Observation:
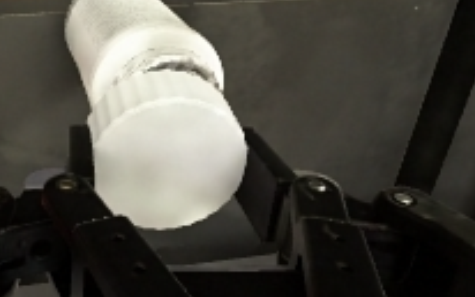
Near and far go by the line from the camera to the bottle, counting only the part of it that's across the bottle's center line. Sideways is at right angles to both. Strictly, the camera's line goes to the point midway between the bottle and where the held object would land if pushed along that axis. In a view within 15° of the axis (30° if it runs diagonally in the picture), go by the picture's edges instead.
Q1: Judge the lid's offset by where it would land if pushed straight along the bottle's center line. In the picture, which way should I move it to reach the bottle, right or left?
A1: right
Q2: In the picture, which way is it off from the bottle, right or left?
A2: left
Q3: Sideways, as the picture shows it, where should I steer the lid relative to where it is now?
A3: Further right
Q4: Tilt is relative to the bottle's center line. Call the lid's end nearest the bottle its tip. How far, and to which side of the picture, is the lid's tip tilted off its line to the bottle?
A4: 6° to the right
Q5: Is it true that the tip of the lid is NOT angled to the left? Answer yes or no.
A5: yes
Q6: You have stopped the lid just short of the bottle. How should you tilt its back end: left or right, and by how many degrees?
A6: Right, 6°
